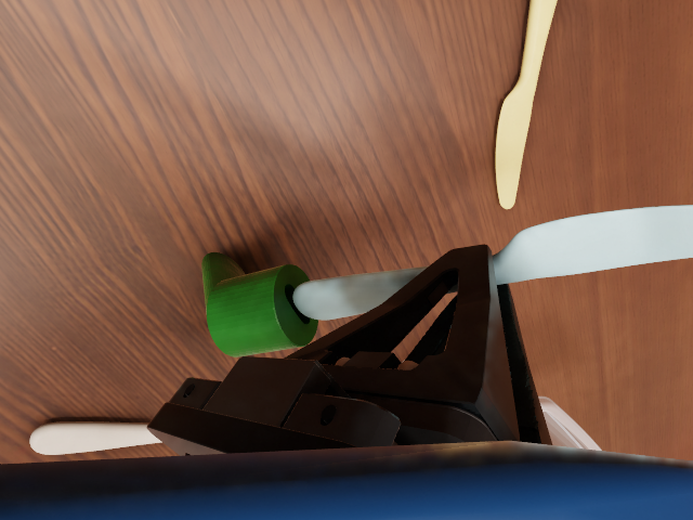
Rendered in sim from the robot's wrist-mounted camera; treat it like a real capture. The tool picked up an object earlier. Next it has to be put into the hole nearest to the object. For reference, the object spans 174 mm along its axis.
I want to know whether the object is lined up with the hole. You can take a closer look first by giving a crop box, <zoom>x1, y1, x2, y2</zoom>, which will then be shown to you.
<zoom>260, 210, 430, 380</zoom>
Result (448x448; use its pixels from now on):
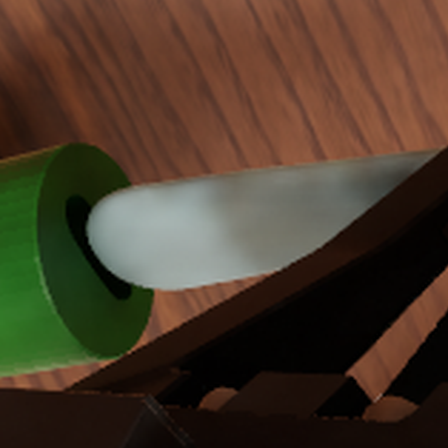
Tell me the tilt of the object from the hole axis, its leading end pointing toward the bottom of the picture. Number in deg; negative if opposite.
-2
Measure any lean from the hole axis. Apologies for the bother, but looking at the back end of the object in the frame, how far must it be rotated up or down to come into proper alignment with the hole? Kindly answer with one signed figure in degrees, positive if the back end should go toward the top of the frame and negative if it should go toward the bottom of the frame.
+2°
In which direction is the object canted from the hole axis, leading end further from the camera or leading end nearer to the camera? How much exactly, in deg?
10 degrees further
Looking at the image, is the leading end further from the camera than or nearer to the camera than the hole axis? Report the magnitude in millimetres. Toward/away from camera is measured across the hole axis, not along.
0 mm
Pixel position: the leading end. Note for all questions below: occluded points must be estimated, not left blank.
(100, 248)
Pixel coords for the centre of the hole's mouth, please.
(100, 248)
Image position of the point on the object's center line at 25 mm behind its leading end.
(213, 229)
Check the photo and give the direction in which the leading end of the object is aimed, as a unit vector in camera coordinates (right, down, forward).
[-0.81, 0.18, 0.56]
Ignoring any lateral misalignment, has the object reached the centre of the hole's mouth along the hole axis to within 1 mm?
yes
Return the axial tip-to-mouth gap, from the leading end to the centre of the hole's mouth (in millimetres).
0
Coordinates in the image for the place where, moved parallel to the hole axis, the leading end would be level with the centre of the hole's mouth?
(99, 248)
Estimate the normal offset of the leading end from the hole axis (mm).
0
